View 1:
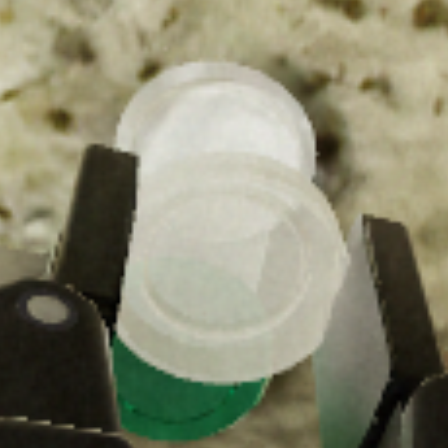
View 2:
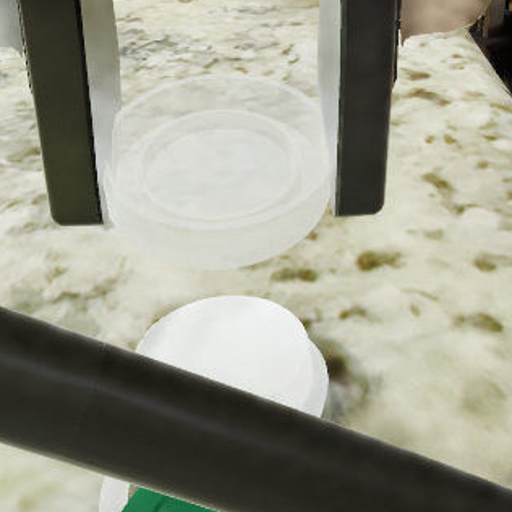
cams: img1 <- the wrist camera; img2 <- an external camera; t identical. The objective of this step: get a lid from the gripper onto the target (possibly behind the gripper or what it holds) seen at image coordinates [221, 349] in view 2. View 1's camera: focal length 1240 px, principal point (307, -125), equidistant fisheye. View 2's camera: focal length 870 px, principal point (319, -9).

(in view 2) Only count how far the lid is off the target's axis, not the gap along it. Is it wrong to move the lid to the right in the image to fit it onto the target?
Yes

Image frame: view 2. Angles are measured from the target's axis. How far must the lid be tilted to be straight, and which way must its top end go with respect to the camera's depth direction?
10 degrees, top end away from the camera

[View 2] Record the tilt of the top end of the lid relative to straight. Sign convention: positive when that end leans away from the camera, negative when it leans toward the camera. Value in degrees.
-10°

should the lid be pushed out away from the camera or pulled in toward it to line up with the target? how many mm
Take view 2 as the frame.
pushed out away from the camera, 2 mm

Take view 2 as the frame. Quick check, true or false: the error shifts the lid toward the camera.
True

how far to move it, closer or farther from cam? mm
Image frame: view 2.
farther, 2 mm

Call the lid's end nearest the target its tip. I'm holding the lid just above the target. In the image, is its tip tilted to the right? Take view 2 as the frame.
No

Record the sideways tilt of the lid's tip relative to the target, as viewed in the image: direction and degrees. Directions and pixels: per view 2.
Left, 3°
